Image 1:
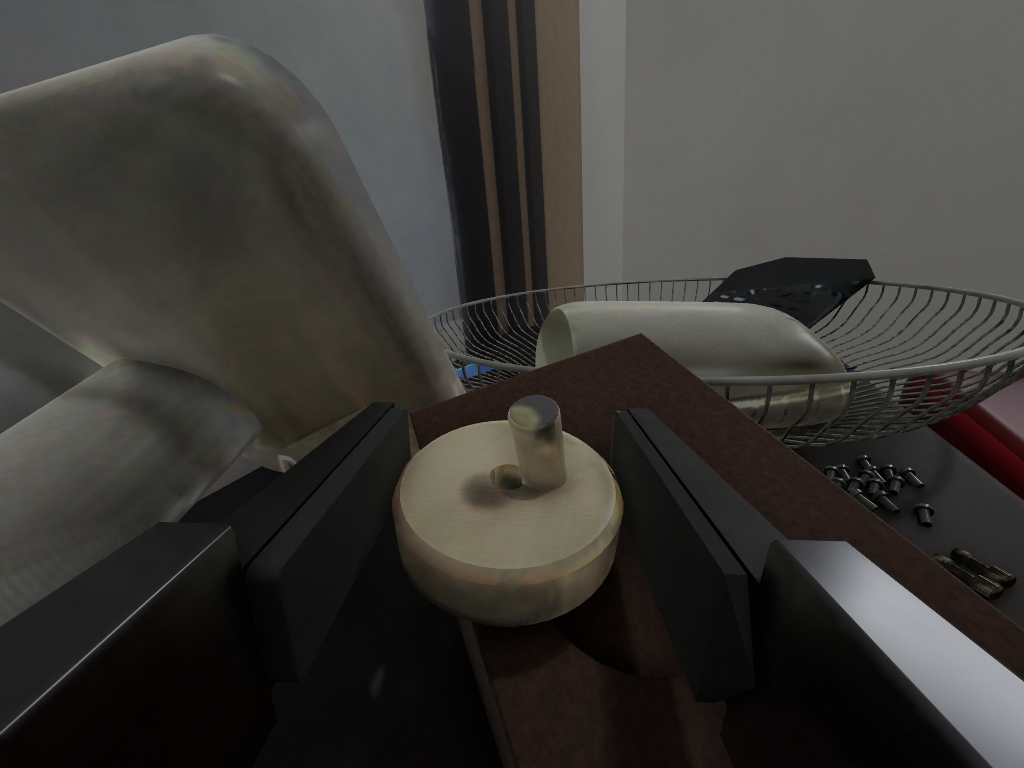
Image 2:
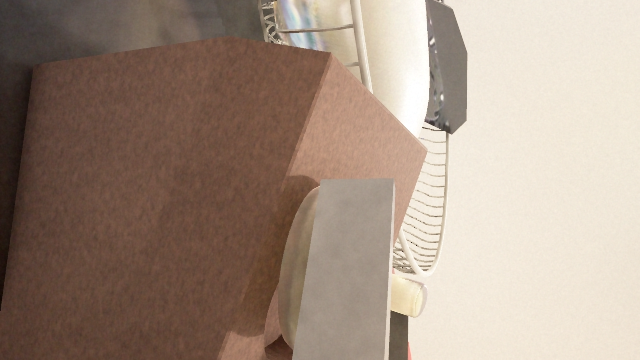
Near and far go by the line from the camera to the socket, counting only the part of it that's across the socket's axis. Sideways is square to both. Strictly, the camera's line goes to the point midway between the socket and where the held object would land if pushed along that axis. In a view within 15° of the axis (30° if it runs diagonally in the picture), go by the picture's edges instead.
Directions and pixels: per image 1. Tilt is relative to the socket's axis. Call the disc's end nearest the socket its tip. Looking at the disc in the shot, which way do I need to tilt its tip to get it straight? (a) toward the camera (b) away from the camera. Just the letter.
b

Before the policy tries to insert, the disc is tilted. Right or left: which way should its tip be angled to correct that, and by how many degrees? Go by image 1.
Right, 4 degrees

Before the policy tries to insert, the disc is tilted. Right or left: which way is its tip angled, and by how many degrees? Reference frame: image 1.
Left, 4 degrees

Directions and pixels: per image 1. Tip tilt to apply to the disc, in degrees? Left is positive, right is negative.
-4°

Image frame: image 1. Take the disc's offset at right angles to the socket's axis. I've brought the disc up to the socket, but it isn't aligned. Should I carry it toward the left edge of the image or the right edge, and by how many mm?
The right edge, 24.1 mm

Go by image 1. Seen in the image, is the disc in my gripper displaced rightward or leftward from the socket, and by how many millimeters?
Leftward, 24.1 mm

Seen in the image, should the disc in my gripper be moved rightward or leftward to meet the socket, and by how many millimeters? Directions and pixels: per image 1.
Rightward, 24.1 mm
